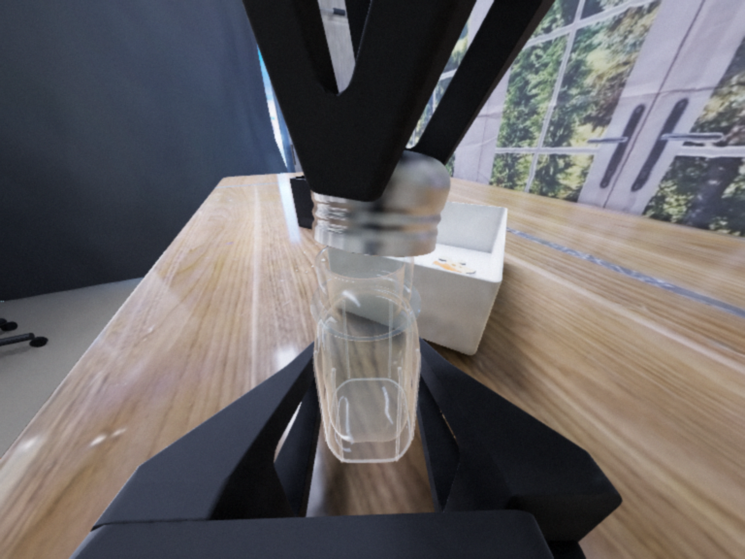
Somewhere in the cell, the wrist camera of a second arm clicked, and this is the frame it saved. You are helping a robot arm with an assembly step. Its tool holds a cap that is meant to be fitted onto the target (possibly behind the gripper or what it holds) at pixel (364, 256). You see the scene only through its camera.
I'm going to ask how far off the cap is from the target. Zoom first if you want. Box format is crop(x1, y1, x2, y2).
crop(300, 140, 520, 360)
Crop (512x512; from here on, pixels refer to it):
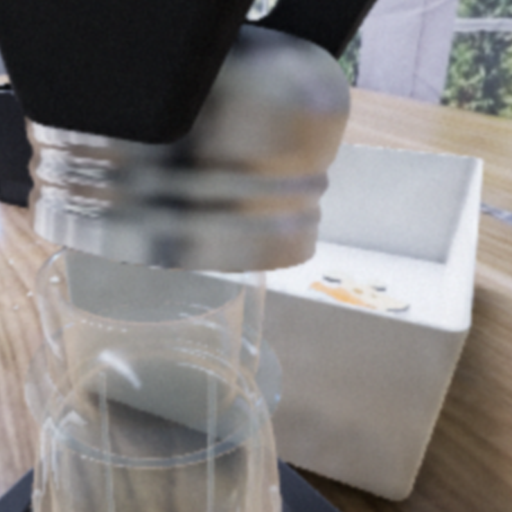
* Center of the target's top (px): [151, 271]

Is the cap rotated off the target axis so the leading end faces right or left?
Left

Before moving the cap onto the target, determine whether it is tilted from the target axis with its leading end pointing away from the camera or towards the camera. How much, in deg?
10.8 degrees towards
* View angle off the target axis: 63.0 degrees
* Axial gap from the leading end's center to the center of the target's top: 6.8 mm
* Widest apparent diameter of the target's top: 230 px
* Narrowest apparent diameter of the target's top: 107 px

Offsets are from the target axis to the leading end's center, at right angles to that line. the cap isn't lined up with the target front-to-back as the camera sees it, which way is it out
forward, toward the camera

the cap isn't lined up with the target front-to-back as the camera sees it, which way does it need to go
back, away from the camera
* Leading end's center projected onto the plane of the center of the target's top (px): [173, 281]
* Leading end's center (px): [172, 231]
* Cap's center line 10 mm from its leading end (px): [182, 143]
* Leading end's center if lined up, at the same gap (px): [149, 222]
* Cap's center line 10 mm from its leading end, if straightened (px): [172, 145]
